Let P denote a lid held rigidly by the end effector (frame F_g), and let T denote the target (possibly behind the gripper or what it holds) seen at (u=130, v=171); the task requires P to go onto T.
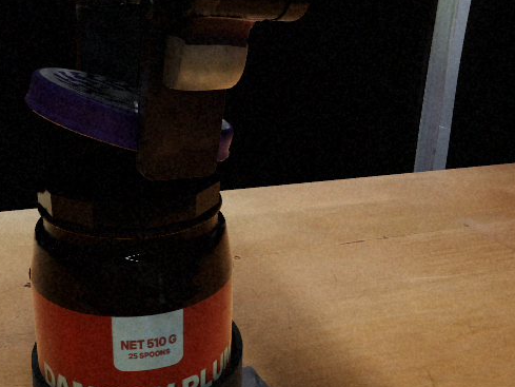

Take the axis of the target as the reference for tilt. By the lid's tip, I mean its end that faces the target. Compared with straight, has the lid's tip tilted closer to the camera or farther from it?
Closer to the camera.
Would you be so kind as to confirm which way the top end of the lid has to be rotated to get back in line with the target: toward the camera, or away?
Toward
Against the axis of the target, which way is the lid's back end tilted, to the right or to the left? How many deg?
right, 16 degrees
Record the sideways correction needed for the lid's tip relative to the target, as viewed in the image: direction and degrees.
Right, 16°
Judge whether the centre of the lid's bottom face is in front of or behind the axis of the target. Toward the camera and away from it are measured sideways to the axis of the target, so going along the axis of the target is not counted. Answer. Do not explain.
behind
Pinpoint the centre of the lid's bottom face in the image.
[130, 126]
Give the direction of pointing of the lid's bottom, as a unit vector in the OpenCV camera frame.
[-0.29, 0.91, 0.28]
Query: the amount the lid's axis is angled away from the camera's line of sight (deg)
79 degrees
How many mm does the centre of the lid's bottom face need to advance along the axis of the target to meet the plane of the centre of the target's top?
14.8 mm
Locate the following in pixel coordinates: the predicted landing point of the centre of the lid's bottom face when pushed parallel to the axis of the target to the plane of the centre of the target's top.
[131, 169]
